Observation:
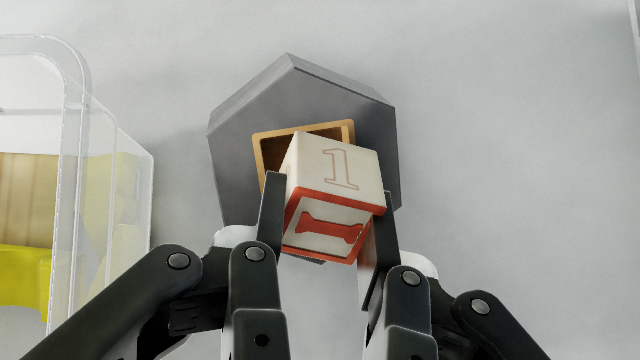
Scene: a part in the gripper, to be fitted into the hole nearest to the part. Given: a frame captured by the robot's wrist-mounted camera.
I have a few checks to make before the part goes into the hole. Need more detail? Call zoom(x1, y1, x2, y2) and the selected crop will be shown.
zoom(180, 40, 420, 280)
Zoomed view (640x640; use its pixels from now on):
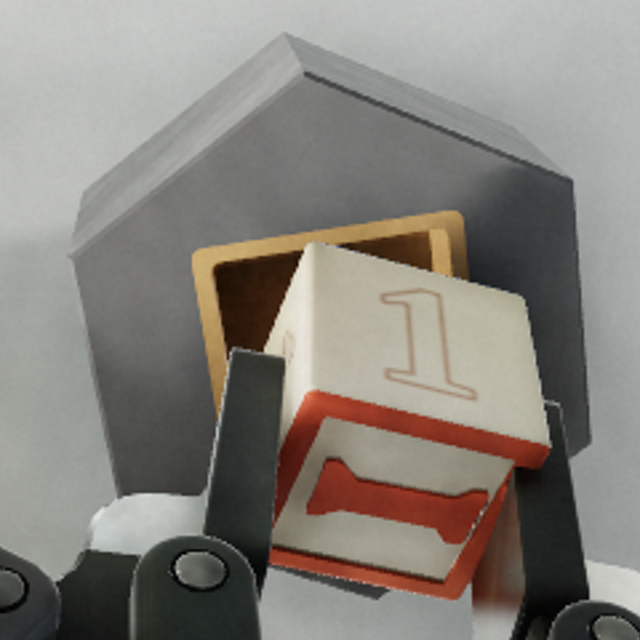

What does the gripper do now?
Swing the part's tail end 11 degrees right and 18 degrees toward the camera, pivoting on its leading end. Roll it 25 degrees counterclockwise, as seen from its tail end. Move the part 5.3 mm left and 3.1 mm away from the camera. Then push it straight in.

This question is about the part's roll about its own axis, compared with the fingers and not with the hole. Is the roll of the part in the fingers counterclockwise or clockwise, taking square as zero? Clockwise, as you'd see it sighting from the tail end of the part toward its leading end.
Clockwise
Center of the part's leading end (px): [380, 348]
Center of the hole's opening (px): [343, 356]
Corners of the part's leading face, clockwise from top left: [306, 234], [527, 293], [445, 447], [242, 400]
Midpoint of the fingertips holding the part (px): [384, 429]
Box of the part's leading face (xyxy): [242, 234, 527, 447]
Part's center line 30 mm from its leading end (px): [388, 508]
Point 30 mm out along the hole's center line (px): [370, 440]
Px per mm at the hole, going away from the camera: 6.5
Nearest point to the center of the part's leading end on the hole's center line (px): [351, 381]
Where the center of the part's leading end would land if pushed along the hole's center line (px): [371, 325]
